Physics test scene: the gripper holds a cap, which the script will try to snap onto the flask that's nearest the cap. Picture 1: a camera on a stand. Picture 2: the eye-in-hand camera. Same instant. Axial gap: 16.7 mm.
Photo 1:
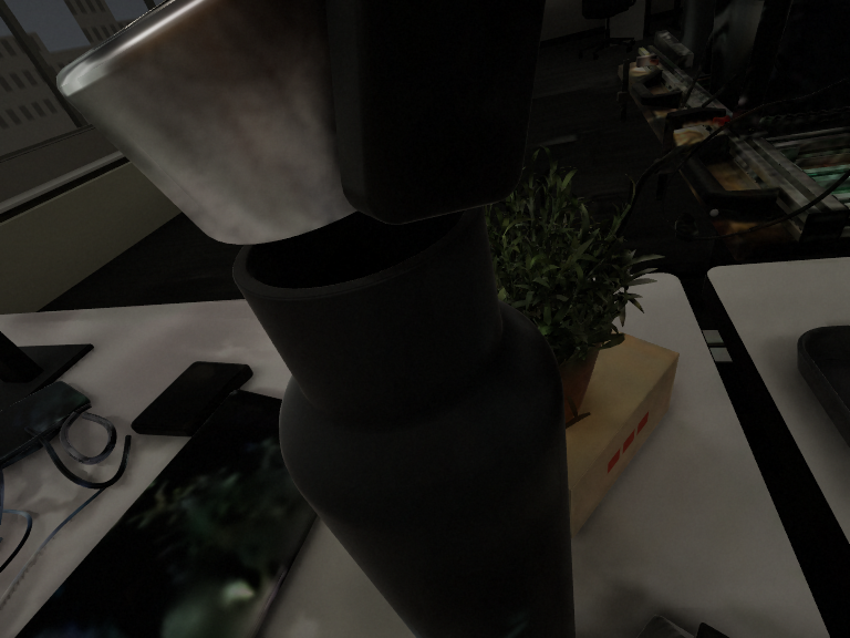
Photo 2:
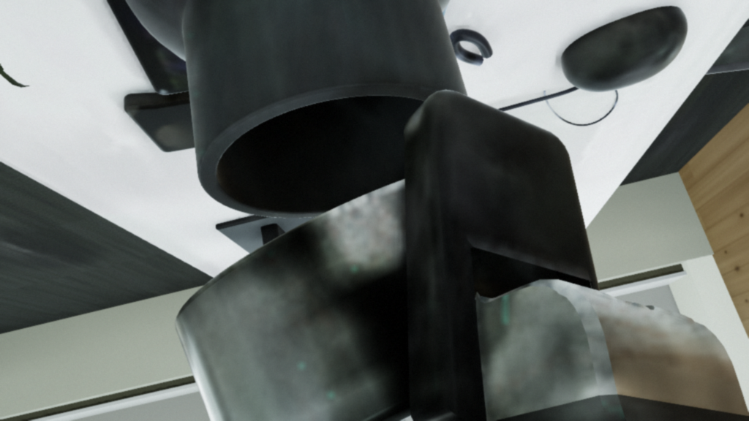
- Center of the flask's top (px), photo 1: (355, 222)
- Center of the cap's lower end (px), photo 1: (344, 124)
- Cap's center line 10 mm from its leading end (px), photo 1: (308, 61)
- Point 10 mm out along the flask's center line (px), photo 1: (336, 170)
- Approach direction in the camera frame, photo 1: [0.23, 0.77, 0.60]
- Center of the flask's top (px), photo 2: (341, 165)
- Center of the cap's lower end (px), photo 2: (350, 251)
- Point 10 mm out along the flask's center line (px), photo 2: (352, 218)
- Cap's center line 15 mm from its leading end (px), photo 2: (392, 338)
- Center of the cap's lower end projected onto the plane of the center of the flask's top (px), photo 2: (332, 157)
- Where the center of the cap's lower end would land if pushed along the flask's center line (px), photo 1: (374, 217)

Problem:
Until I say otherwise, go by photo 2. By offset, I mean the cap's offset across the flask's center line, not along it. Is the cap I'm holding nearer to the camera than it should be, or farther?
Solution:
It's nearer than it should be.

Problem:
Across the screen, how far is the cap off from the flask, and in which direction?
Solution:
1.3 mm to the left

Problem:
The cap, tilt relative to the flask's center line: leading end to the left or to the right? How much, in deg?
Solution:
Left, 13.9°

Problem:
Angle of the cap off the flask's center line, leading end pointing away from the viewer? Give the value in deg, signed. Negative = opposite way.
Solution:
-5.5

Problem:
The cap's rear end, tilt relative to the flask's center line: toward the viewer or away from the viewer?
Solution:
Away
